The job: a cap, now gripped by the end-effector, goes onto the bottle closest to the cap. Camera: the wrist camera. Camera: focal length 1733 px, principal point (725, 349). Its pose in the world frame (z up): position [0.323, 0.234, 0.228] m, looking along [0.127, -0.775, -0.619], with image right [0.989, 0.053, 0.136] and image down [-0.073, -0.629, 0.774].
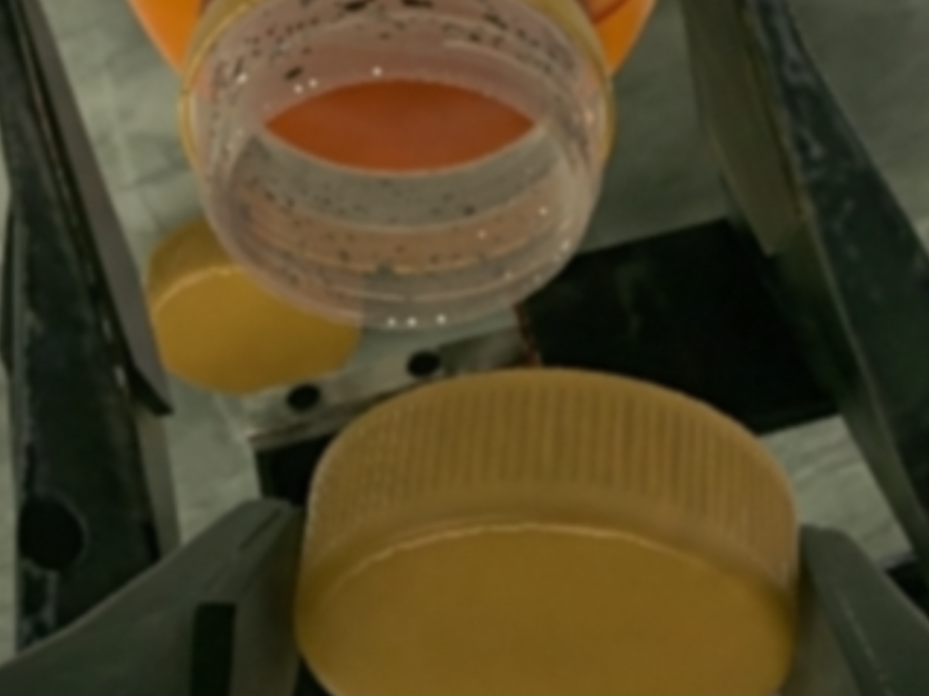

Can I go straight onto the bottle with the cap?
Not yet. Tilt the cap's tail end 8 deg to the right, pivoting on its leading end. Move the cap 11.5 mm to the left and 5.9 mm toward the viewer. Then slide it straight on.

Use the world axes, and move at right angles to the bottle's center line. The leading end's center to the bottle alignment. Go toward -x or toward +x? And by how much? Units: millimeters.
11.4 mm -x

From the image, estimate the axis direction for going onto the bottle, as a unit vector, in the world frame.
[0.00, 0.00, -1.00]

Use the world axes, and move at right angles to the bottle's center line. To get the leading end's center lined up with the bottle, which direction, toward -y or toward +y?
+y

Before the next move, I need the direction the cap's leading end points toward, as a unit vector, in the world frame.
[0.14, -0.02, -0.99]

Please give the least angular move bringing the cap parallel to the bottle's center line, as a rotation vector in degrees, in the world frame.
[1, 8, 0]

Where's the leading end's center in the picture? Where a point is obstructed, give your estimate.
(556, 522)

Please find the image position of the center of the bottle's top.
(404, 209)

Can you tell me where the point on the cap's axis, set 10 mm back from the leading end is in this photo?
(549, 625)

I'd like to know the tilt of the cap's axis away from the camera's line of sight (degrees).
55

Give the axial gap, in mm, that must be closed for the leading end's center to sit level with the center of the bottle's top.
31.3 mm

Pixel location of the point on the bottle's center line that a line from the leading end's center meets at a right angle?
(413, 491)

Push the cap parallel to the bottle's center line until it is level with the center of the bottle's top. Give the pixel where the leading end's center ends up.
(531, 246)
